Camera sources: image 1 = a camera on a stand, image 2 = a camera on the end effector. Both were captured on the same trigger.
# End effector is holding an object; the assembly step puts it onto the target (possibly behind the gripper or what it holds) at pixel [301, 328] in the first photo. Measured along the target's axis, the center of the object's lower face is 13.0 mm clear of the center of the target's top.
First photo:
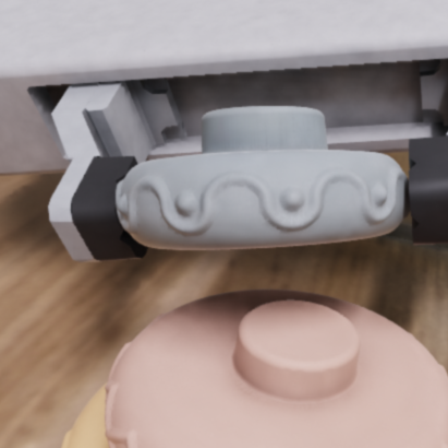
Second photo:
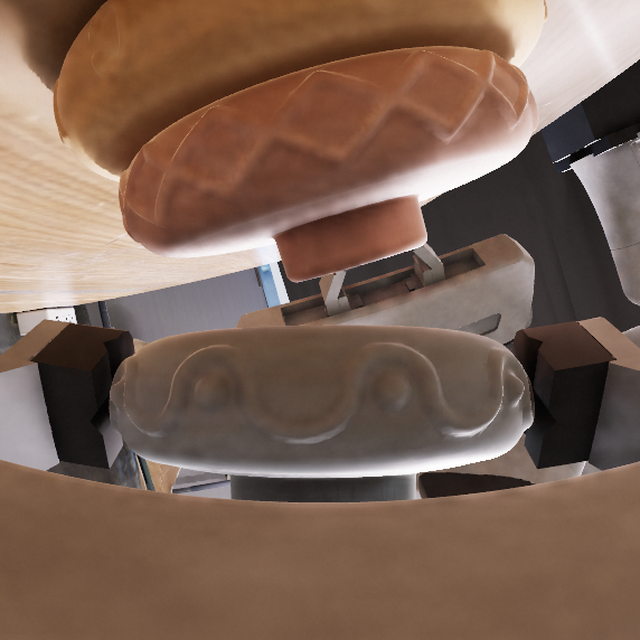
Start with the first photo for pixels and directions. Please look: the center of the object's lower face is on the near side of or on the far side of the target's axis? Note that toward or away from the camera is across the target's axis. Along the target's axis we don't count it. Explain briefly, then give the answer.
The first photo: leading end at [271, 238], target at [301, 328]
The second photo: leading end at [321, 361], target at [359, 265]
Let g be the gap along the axis, d the offset away from the first photo's camera, and s the offset to the right in the first photo
s ≈ -8.9 mm
In the first photo it looks 18.4 mm out along the axis: 0.84 g + 0.54 d + 0.02 s = 18.4
In the second photo it looks 13.1 mm out along the axis: 1.0 g + 0.01 d = 13.1
Solving: g = 13.0 mm, d = 14.2 mm
Answer: Far side

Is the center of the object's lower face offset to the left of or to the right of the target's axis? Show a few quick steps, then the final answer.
Leading end at [271, 238], target at [301, 328]
Gap along the axis ≈ 13.0 mm
Pushed straight on, it lands at [265, 290]
Its miss has a component of 41.0 px left
Scale that way ≈ 4.62 px/mm
Offset = 41.0 / 4.62 = 8.9 mm
Answer: Left

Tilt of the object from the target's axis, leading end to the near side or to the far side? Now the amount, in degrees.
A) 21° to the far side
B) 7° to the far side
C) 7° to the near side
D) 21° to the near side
D

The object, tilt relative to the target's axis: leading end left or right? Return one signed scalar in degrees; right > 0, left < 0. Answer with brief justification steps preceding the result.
Leading end at [271, 238]
20 mm back along its center line: [265, 145]
If it were straight, that would be at [282, 151]
The difference has a component of 19.6 px left
At about 4.87 px/mm, that's 19.6 / 4.87 = 4.0 mm
Its rear end leans asin(4.0 / 20) = 12° that way, so its leading end points right
Answer: 12
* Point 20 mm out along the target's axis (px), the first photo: [314, 243]
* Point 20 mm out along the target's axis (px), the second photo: [391, 369]
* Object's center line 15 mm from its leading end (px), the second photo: [322, 456]
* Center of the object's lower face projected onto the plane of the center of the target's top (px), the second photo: [298, 282]

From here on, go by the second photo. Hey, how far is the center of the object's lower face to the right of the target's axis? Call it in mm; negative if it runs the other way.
-10.5
